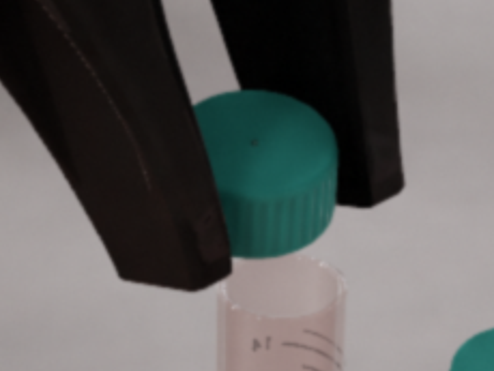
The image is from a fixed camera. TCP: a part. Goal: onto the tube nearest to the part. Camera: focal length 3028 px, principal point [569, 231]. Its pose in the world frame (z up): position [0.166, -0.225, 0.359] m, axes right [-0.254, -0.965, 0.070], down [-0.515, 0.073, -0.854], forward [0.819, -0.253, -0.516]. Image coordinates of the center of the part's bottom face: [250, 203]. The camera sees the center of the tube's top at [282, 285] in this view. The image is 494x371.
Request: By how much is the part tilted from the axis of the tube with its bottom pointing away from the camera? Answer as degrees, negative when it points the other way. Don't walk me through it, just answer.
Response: 11
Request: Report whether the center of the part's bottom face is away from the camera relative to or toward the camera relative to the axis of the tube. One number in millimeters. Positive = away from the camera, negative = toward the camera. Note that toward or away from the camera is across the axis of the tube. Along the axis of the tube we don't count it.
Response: 8
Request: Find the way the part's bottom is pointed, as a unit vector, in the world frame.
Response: [0.20, 0.00, -0.98]
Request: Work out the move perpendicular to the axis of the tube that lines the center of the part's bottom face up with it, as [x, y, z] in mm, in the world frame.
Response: [-8.2, -2.8, 0.0]
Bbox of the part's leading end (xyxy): [166, 148, 334, 260]
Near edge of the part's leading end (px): [248, 260]
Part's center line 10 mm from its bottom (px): [254, 144]
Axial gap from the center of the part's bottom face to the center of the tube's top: 8 mm
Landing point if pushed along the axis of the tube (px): [249, 253]
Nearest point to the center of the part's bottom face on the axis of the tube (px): [283, 234]
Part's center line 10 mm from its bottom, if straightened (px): [252, 135]
